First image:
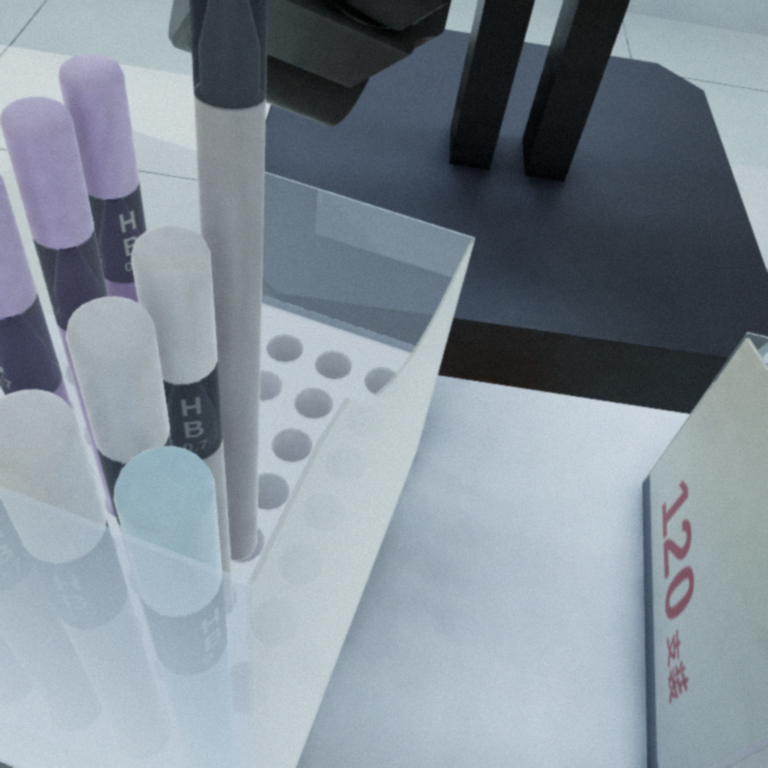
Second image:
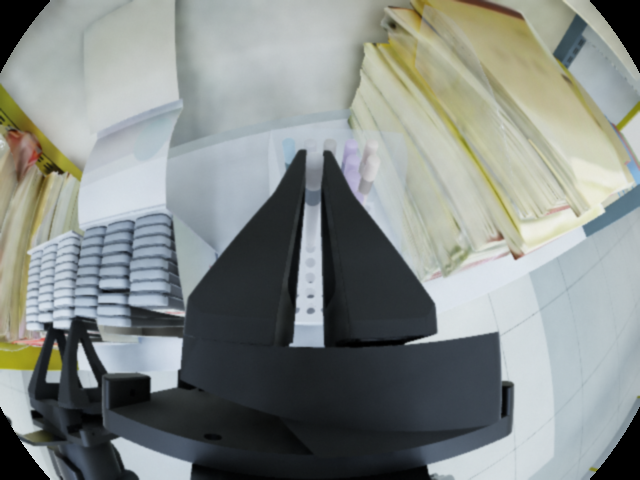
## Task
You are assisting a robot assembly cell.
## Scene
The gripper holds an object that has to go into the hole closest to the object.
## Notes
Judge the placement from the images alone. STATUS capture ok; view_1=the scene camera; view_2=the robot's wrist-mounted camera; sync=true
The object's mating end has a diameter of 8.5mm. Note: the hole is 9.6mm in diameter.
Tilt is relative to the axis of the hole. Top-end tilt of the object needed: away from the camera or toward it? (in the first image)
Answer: The top end needs tilting 6° toward the camera.
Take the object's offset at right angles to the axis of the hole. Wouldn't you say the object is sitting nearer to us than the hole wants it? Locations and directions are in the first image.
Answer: Yes
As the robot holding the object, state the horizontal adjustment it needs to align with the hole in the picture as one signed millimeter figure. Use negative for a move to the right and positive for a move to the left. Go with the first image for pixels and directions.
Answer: -1.2 mm
